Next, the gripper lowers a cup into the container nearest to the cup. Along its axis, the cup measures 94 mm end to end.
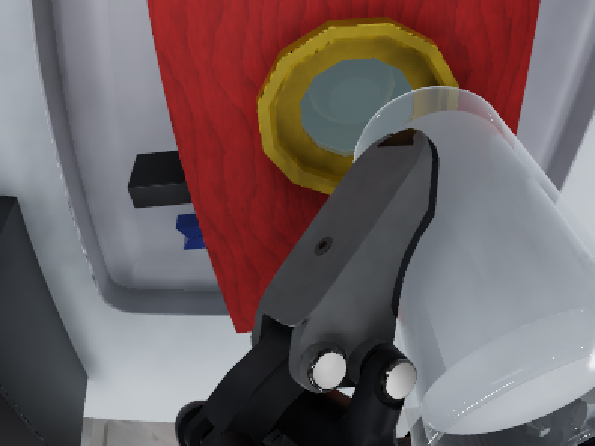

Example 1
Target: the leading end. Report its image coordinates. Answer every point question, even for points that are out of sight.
x=428, y=150
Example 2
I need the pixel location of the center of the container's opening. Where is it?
x=360, y=118
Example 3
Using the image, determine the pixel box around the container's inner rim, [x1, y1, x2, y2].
[270, 36, 446, 187]
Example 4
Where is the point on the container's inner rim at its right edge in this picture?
x=444, y=87
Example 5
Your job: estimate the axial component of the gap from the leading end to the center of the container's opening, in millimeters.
5.8 mm
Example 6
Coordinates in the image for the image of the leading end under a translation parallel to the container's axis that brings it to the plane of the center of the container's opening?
x=423, y=139
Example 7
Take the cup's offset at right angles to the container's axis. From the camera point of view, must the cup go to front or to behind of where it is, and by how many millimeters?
To front, 16.4 mm
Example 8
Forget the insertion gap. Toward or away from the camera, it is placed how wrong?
Too far away from the camera
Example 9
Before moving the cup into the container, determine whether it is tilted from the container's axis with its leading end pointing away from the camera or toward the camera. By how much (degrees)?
away, 1 degree
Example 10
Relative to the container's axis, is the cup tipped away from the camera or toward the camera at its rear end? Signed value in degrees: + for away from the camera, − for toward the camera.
-1
